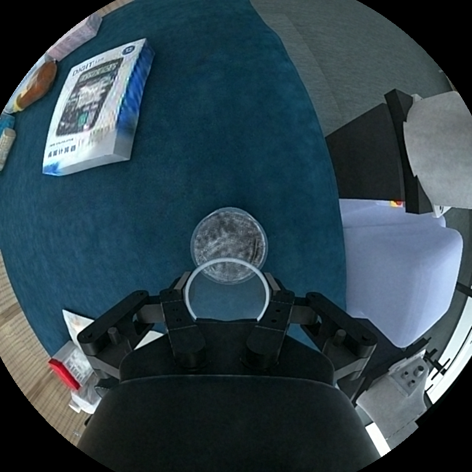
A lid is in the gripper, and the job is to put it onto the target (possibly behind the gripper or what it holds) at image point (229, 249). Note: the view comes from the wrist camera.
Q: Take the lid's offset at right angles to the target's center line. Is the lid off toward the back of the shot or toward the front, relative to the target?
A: Toward the back
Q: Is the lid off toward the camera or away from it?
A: away
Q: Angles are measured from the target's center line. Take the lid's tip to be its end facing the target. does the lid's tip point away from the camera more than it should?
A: yes
